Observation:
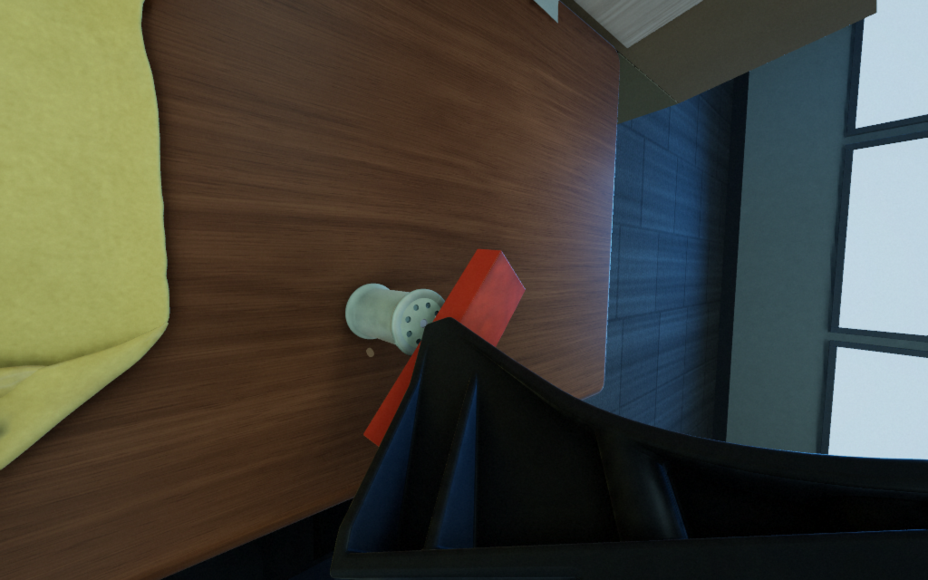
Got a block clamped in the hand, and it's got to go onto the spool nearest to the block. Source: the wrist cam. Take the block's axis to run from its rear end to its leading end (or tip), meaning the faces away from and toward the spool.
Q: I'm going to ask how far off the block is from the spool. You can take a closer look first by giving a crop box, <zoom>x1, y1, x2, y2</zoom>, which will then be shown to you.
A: <zoom>260, 190, 550, 480</zoom>
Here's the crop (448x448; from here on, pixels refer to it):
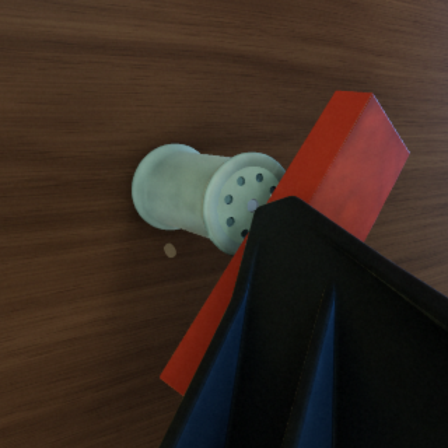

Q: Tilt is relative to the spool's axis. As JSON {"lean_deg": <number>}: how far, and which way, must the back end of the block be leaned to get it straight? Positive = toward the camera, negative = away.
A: {"lean_deg": 9}

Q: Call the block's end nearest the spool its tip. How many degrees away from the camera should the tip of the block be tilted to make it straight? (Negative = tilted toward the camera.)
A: 9°

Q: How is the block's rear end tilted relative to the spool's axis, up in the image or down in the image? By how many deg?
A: Down, 2°

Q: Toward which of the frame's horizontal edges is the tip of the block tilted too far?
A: Toward the top edge

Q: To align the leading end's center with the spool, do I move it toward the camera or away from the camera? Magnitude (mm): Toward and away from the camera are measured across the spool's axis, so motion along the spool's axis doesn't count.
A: Toward, 8.9 mm

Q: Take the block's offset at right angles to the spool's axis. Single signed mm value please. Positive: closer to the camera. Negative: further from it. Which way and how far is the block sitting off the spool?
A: -8.9
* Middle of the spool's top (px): (252, 205)
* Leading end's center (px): (285, 242)
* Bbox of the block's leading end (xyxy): [157, 89, 375, 411]
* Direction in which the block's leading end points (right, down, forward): [-0.74, -0.13, 0.67]
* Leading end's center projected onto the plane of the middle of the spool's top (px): (270, 238)
